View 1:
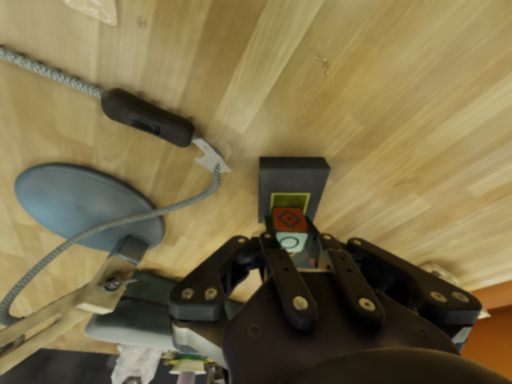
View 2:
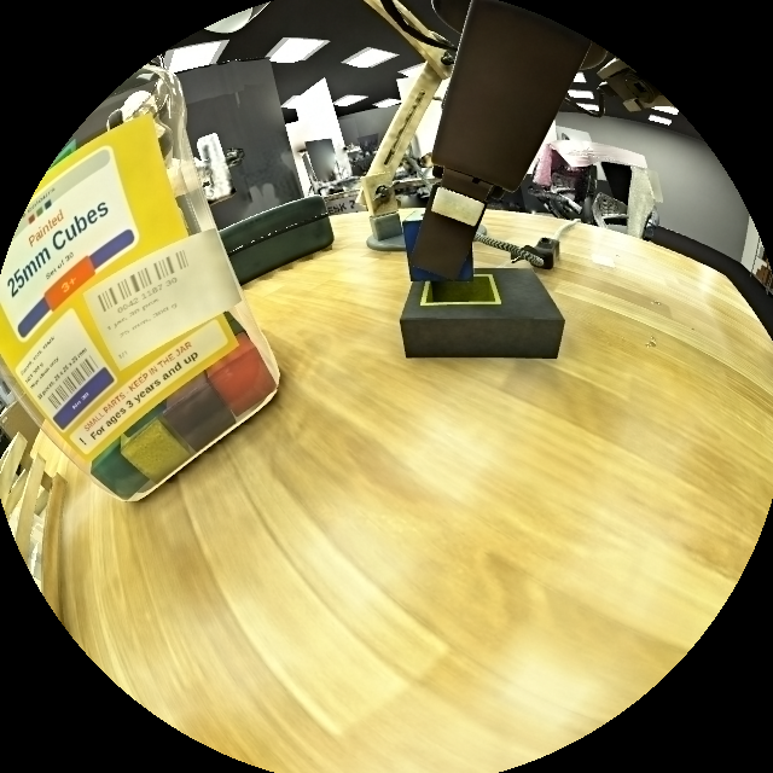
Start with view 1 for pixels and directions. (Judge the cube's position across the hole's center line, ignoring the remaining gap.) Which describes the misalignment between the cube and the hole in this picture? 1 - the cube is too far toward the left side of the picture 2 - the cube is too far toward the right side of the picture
1

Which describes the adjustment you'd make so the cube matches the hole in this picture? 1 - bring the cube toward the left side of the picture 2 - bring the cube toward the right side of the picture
2

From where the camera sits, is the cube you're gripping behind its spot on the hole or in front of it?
Behind

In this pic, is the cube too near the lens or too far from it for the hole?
Too far

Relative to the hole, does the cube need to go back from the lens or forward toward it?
Forward toward the lens, 5.9 mm.

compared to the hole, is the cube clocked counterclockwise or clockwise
clockwise

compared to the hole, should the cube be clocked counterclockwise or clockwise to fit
counterclockwise

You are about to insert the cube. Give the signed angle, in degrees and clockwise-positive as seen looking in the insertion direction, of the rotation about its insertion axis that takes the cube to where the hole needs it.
-4°
